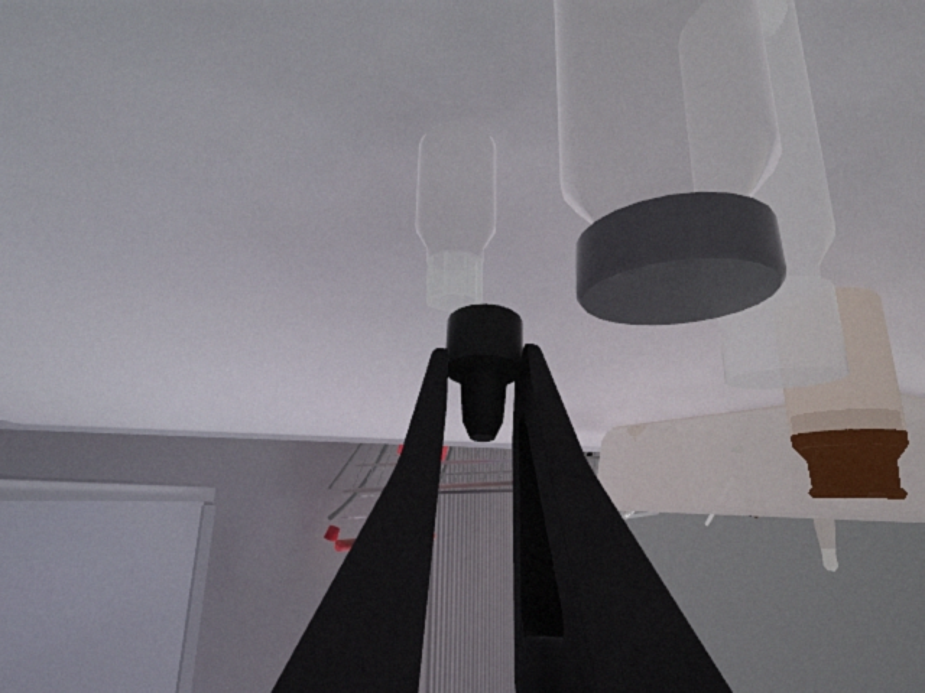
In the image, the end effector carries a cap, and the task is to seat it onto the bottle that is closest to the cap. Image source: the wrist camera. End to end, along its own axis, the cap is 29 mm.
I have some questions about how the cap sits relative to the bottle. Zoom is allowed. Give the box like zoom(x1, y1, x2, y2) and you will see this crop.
zoom(390, 250, 610, 470)
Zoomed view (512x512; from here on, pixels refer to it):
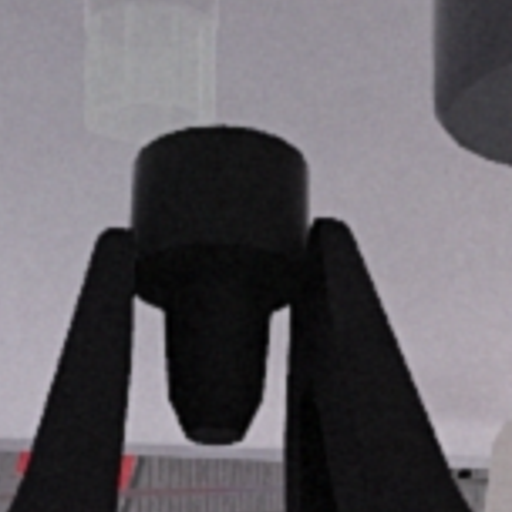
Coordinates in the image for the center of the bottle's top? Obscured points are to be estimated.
[149, 122]
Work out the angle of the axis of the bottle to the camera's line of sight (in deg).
70 deg
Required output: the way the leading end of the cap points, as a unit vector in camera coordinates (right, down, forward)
[0.02, -0.89, 0.46]
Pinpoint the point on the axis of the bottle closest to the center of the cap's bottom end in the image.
[149, 155]
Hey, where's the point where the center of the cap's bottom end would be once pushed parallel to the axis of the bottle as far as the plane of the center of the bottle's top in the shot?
[220, 137]
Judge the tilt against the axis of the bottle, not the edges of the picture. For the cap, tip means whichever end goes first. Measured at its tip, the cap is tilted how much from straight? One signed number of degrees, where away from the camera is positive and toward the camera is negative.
+12°
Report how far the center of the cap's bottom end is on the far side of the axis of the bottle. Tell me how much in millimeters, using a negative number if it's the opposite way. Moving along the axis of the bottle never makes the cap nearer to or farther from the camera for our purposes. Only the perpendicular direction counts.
+4.4
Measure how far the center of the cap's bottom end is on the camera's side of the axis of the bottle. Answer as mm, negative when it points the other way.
-4.4
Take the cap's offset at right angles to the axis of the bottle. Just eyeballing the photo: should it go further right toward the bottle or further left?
It should go further left.
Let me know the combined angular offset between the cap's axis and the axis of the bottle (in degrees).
12 deg
